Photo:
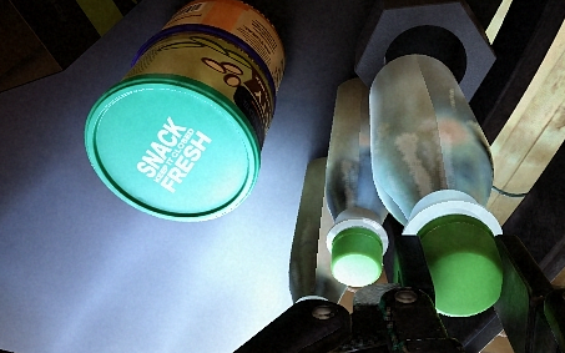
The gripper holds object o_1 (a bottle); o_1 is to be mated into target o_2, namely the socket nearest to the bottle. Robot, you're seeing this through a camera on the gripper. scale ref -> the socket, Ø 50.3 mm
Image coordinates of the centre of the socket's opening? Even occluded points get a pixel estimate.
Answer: (425, 64)

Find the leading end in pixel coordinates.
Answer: (414, 97)

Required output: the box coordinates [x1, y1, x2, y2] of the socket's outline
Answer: [383, 25, 467, 101]

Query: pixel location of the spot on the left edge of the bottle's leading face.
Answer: (370, 105)

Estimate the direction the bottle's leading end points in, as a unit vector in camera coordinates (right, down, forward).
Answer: [0.02, -0.41, 0.91]

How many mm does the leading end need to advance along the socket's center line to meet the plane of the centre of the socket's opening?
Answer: 38.3 mm

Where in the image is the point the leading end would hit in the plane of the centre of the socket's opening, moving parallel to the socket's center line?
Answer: (410, 68)

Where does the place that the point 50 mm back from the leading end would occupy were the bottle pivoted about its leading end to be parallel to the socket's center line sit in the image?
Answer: (420, 147)

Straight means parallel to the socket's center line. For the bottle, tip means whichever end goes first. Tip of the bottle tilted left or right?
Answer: Left

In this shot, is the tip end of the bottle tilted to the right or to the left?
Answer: It's tilted to the left.

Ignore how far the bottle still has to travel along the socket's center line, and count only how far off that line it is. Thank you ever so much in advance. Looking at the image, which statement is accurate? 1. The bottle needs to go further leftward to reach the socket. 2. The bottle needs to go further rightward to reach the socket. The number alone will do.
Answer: 2

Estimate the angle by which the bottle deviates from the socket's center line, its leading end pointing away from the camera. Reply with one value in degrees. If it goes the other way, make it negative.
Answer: +9
